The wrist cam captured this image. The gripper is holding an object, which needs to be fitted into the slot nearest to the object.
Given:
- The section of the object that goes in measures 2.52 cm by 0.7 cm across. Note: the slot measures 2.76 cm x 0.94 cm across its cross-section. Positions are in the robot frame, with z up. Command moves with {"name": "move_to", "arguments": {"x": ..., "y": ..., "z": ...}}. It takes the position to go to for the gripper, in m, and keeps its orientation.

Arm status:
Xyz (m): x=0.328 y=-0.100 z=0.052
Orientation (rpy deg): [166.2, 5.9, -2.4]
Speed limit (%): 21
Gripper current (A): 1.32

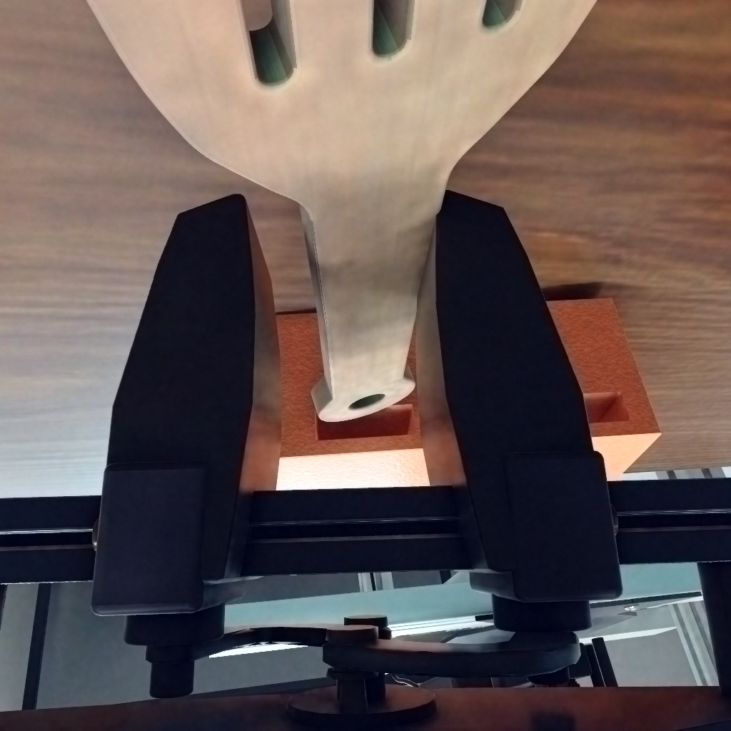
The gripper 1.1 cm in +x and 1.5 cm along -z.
{"name": "move_to", "arguments": {"x": 0.339, "y": -0.100, "z": 0.037}}
